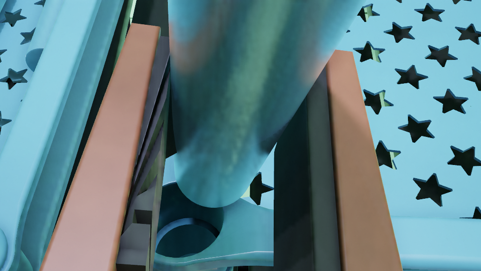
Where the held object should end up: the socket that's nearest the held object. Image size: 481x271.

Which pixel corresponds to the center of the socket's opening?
(180, 217)
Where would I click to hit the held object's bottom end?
(213, 170)
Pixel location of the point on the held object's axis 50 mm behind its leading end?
(238, 75)
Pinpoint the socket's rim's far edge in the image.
(176, 181)
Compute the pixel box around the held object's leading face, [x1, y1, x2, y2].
[174, 134, 251, 208]
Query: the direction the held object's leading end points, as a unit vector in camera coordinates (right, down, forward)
[-0.12, 0.33, 0.94]
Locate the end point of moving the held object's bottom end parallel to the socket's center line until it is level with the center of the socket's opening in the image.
(214, 183)
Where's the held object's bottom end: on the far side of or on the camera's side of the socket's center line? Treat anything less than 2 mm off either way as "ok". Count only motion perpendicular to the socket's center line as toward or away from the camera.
Far side
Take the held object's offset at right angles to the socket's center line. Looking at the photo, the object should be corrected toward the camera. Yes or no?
Yes
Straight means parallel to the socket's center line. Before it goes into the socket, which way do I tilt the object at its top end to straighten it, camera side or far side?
Far side
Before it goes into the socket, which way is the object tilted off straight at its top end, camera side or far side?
Camera side
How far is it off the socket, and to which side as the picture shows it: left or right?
8.8 mm to the right
